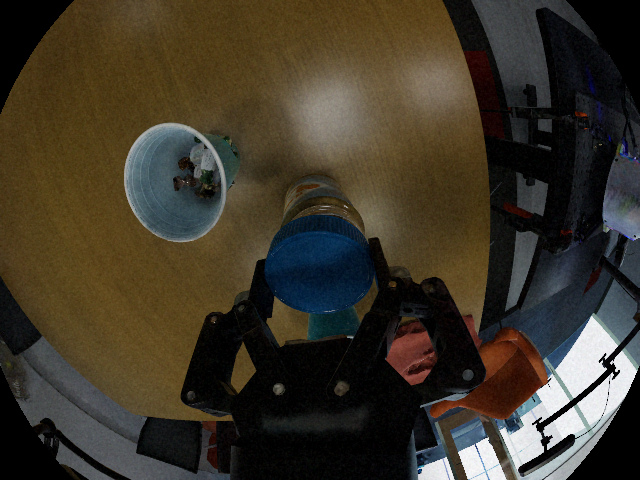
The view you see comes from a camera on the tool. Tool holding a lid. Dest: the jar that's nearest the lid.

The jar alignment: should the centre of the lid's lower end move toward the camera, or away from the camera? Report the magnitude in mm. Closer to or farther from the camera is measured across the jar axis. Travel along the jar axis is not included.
4.2 mm away
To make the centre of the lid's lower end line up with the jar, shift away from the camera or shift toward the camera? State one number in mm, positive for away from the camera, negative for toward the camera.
4.2
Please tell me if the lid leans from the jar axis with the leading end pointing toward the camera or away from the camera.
toward
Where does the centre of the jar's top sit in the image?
(325, 251)
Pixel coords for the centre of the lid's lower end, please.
(319, 260)
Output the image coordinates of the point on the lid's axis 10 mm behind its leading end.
(319, 269)
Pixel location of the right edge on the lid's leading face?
(370, 254)
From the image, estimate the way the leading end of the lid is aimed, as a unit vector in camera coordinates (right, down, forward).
[0.02, -0.54, 0.84]
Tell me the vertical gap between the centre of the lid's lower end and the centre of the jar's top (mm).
18.2
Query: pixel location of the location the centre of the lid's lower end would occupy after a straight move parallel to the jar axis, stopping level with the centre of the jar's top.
(317, 247)
